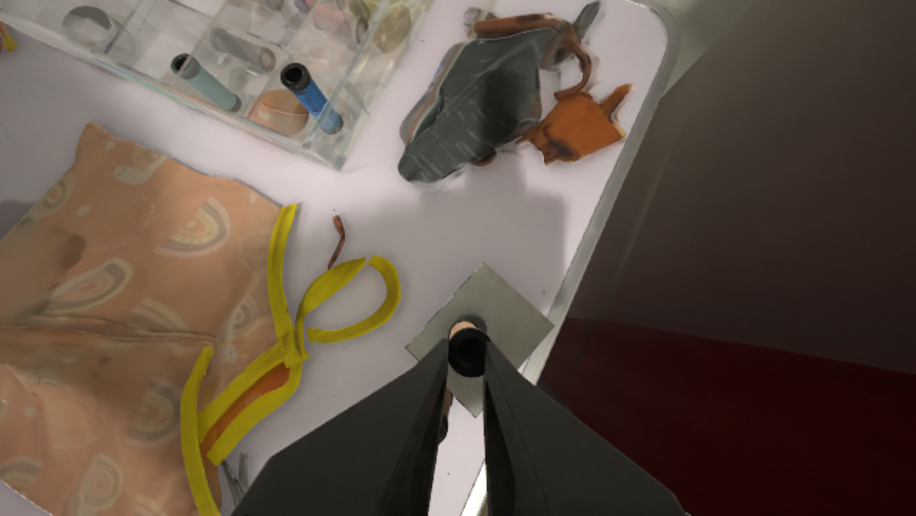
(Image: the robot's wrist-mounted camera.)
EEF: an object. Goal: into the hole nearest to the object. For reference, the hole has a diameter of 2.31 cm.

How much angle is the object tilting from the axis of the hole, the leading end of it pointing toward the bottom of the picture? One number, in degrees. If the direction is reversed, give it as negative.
1
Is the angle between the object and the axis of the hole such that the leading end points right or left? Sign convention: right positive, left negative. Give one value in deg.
-2
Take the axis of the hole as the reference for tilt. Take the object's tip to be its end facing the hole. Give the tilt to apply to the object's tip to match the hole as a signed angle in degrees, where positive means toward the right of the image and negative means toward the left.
+2°
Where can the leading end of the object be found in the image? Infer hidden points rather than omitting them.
[464, 335]
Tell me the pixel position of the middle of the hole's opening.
[470, 333]
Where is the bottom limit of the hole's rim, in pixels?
[470, 353]
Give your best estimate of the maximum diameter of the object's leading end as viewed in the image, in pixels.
33 px
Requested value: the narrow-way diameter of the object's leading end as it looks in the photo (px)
32 px
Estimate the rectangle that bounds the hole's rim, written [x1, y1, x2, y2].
[450, 313, 489, 353]
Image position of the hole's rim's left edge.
[450, 333]
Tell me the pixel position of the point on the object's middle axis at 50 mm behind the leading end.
[466, 347]
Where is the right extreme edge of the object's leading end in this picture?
[480, 335]
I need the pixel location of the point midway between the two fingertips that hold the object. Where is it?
[466, 353]
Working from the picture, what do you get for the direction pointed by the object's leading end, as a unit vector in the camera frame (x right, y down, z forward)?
[0.00, 0.18, 0.98]
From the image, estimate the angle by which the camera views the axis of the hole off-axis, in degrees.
6°
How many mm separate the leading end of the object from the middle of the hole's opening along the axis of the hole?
Unclear from nearly end-on: probably 0 to 16 mm. A look from the side would settle it.
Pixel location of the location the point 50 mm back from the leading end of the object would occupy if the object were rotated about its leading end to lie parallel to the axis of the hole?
[462, 349]
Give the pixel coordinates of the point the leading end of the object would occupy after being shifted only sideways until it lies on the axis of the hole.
[470, 334]
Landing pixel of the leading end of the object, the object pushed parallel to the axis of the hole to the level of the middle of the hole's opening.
[464, 334]
